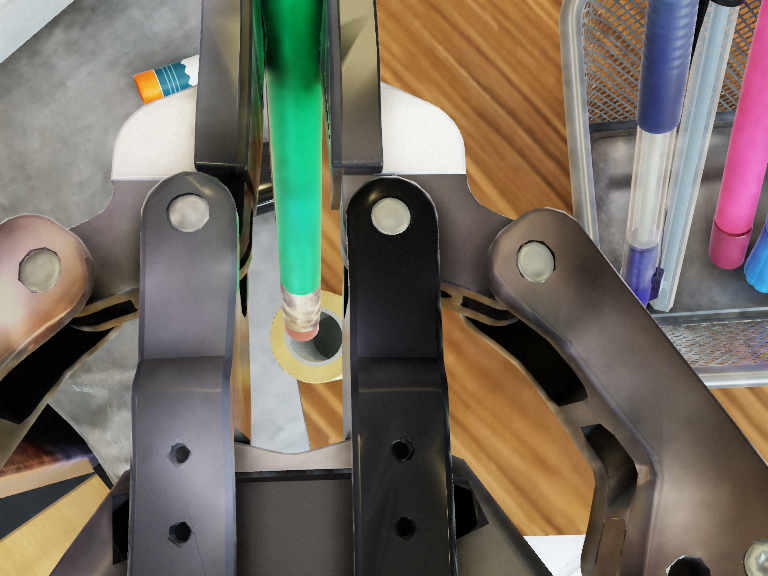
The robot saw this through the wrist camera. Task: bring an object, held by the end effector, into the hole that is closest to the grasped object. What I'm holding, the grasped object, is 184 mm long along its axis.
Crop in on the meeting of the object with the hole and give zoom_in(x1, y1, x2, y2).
zoom_in(240, 260, 390, 410)
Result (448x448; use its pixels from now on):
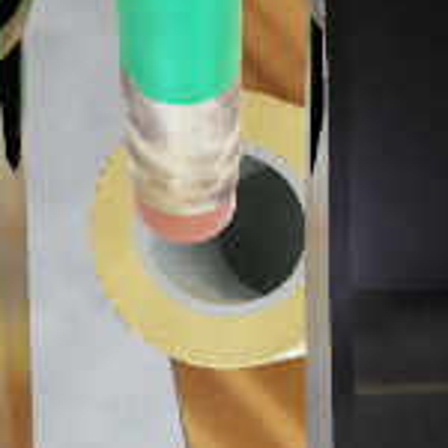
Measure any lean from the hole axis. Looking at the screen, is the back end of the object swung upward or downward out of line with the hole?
upward
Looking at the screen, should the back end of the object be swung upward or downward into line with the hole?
downward
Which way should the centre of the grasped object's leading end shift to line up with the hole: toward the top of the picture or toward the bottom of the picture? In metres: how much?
down, 0.0017 m
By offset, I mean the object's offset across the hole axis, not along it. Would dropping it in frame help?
Yes
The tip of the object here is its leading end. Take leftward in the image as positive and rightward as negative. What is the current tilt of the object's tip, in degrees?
9°
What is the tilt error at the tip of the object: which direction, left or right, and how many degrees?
Left, 9°
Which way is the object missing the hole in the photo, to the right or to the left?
It's missing it to the right.
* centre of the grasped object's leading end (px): [184, 204]
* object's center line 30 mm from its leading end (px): [174, 25]
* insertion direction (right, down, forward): [0.11, 0.07, 0.99]
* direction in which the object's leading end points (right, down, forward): [-0.06, 0.50, 0.87]
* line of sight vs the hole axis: 11 degrees
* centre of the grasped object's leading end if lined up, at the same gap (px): [176, 224]
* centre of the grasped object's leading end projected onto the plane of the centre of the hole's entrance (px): [232, 210]
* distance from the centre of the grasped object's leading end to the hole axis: 0.0019 m
